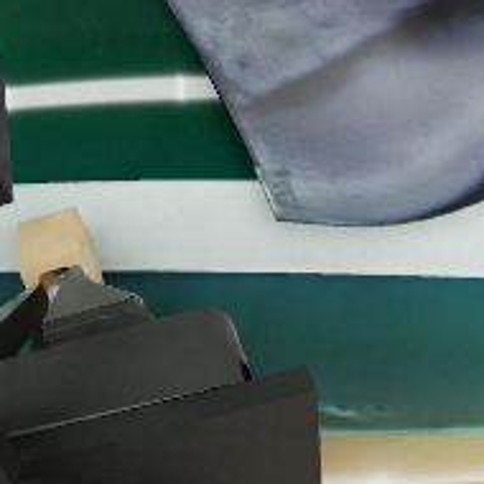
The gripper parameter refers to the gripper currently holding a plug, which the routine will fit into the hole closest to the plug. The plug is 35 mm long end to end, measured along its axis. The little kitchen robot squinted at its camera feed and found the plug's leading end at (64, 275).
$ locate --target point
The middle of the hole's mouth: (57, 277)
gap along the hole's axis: 4 mm
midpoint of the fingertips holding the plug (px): (62, 292)
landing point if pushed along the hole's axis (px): (64, 268)
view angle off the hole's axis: 40°
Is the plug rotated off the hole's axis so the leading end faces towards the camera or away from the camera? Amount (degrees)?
towards, 5°
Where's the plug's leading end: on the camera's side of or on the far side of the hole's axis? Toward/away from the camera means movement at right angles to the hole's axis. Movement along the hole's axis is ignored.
camera's side
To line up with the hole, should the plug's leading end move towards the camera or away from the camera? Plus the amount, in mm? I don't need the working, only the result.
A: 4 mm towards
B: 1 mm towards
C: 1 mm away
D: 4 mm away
D
